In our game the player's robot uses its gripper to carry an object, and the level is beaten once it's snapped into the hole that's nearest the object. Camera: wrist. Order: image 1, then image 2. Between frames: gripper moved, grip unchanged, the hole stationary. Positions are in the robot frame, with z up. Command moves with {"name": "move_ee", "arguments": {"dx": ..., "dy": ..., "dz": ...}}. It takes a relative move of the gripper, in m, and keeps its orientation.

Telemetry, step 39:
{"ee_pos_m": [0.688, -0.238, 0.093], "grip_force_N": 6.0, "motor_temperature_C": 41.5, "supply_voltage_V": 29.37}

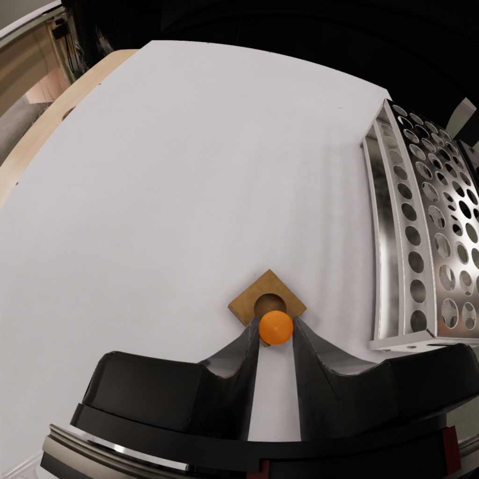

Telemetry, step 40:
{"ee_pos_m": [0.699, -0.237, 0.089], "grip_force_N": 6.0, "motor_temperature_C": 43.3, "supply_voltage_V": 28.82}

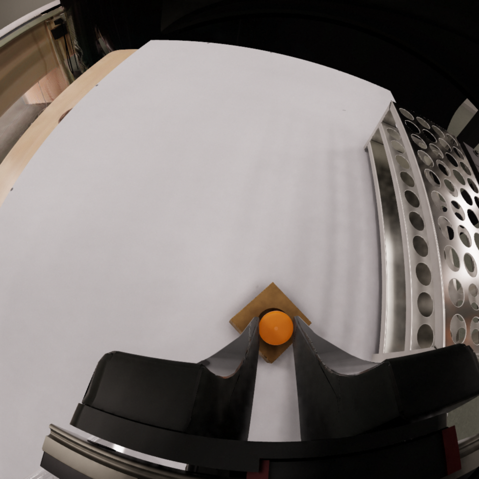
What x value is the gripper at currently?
0.699 m

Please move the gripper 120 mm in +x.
{"name": "move_ee", "arguments": {"dx": 0.120, "dy": 0.000, "dz": 0.000}}
